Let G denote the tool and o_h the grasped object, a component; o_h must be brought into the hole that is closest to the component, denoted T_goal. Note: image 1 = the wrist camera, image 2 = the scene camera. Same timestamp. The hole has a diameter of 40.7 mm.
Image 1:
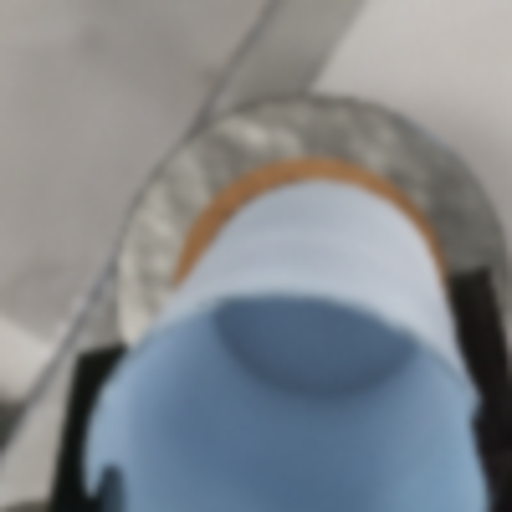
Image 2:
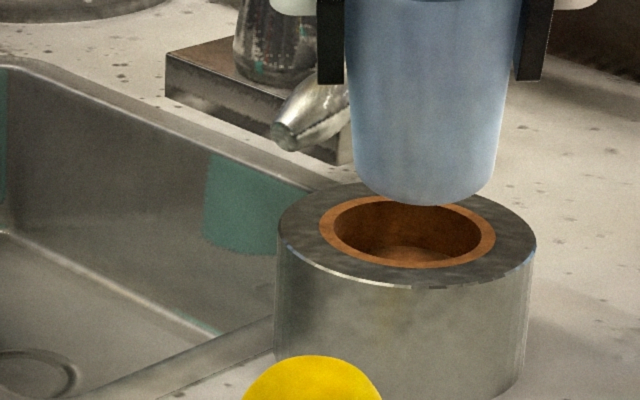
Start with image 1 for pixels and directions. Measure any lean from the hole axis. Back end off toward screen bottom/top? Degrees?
Toward screen bottom, 14°
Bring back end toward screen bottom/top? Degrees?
Toward screen top, 14°
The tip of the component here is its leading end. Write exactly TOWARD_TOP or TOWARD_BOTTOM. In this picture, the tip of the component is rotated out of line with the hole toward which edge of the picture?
TOWARD_TOP
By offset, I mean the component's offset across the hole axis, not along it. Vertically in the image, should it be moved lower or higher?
Lower
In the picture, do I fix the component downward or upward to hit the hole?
Fix it downward in the picture.
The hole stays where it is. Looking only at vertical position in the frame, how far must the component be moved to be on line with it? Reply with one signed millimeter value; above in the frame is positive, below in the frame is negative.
-2.4 mm
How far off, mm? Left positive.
-2.8 mm
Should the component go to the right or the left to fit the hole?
It should go to the left.
